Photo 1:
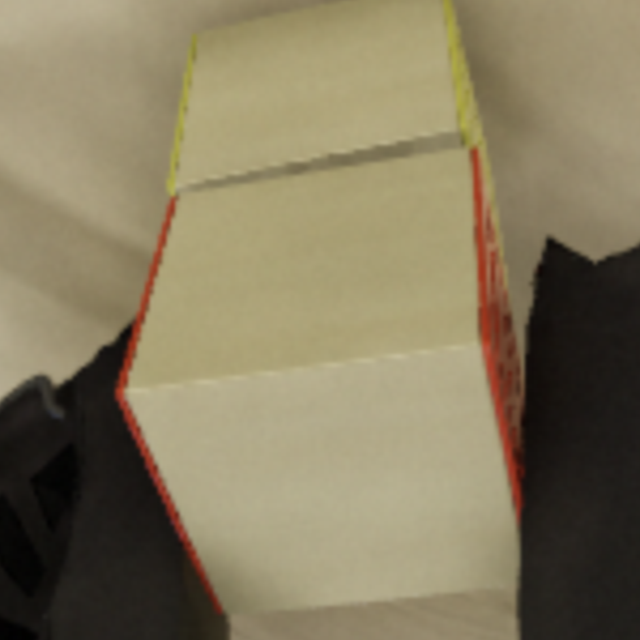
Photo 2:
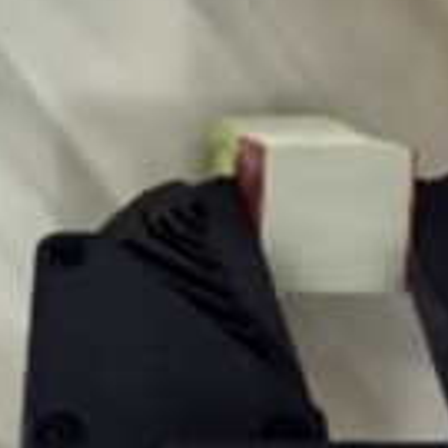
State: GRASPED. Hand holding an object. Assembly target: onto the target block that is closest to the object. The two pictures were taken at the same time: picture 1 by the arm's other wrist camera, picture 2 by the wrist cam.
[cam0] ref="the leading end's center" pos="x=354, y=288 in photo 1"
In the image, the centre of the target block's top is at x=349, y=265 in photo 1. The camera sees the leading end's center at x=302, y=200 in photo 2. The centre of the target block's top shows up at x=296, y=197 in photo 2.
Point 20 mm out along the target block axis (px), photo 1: x=351, y=411
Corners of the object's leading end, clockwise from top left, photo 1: x=171, y=194, x=478, y=143, x=522, y=372, x=249, y=410
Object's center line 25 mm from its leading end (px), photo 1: x=341, y=464
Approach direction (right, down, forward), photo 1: [-0.01, -0.64, 0.77]
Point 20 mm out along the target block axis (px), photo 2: x=319, y=220
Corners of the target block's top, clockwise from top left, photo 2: x=232, y=134, x=366, y=134, x=356, y=258, x=227, y=259
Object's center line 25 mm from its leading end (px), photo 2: x=331, y=216
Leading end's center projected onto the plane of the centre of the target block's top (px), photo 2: x=298, y=196
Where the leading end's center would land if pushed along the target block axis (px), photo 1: x=354, y=262

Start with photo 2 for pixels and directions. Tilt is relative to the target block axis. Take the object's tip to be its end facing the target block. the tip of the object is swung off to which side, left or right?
right

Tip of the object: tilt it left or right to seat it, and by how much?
Left by 1.9°

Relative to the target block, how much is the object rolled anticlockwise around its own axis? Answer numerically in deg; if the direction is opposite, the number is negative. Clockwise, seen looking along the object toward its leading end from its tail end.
-1.0

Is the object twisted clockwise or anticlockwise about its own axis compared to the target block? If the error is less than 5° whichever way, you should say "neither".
neither

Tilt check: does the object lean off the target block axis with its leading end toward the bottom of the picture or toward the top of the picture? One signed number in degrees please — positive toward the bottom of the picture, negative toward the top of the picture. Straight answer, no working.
6.2
